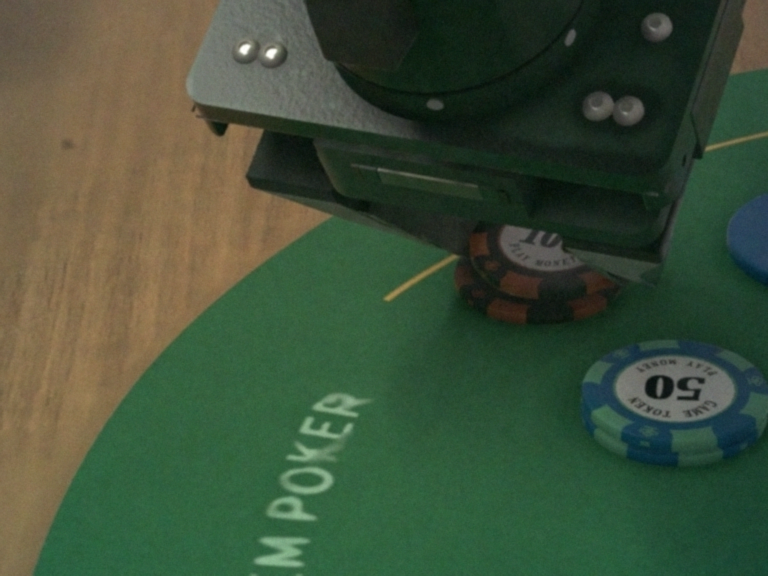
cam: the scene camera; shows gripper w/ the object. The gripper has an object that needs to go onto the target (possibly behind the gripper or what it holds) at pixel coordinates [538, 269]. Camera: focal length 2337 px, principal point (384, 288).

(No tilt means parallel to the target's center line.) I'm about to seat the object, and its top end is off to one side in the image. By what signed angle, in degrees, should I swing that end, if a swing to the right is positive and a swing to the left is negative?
2.7°
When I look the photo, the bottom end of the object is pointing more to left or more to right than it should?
right
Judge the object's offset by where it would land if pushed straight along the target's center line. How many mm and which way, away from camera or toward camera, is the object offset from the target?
1 mm toward the camera.
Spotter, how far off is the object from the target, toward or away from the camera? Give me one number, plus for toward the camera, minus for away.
+1 mm
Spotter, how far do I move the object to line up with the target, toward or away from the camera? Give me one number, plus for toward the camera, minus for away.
-1 mm
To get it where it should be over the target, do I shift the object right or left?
left
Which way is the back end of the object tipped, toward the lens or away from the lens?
Toward the lens
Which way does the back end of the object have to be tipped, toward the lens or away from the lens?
Away from the lens
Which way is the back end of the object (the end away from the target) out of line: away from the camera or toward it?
Toward it
